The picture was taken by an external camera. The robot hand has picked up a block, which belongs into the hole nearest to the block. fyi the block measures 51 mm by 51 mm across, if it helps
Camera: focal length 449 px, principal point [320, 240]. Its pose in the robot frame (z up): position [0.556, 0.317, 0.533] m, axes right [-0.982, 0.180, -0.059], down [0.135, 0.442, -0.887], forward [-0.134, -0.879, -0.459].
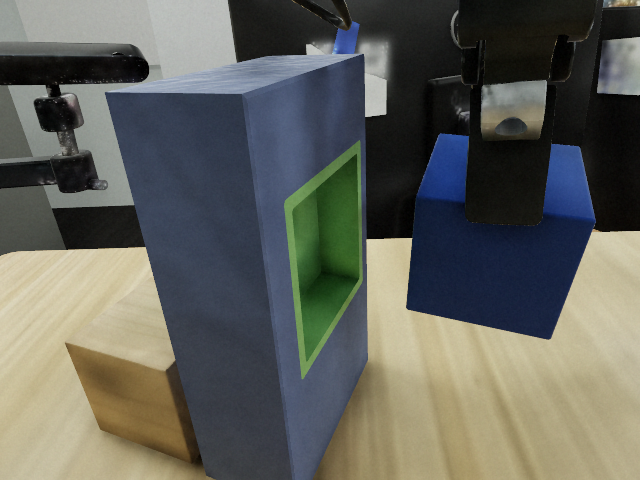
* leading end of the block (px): [422, 219]
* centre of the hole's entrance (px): [333, 251]
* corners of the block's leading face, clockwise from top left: [438, 132], [427, 235], [405, 310], [415, 196]
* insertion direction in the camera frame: [-0.92, -0.13, 0.37]
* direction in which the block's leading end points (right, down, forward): [-0.94, -0.17, 0.30]
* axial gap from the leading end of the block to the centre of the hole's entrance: 25.5 mm
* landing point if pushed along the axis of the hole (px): [360, 212]

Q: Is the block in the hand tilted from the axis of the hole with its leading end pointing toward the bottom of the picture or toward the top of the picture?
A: up

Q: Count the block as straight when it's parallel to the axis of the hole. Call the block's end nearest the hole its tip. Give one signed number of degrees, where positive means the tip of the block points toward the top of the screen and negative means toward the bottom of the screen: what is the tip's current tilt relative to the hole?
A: 2.0

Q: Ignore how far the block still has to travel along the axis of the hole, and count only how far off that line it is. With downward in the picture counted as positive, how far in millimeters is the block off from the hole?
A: -16.3 mm

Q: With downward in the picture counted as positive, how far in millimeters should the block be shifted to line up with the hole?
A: +16.3 mm

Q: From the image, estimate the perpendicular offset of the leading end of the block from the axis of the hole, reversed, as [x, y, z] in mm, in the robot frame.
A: [17.0, 25.8, -2.1]

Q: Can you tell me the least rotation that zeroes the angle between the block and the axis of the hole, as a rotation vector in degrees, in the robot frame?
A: [2, 3, -3]

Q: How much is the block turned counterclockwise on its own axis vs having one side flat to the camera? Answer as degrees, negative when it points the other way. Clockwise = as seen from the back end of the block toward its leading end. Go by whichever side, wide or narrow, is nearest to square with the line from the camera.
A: 33.9

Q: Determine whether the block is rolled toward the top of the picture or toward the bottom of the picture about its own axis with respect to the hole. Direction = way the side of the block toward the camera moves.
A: down

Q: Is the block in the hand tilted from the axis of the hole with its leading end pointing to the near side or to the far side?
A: near side

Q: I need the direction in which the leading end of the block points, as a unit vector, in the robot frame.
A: [0.86, -0.51, 0.06]

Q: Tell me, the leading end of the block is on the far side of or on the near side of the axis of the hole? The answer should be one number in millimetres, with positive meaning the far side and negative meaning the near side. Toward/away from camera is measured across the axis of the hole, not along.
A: 26.4
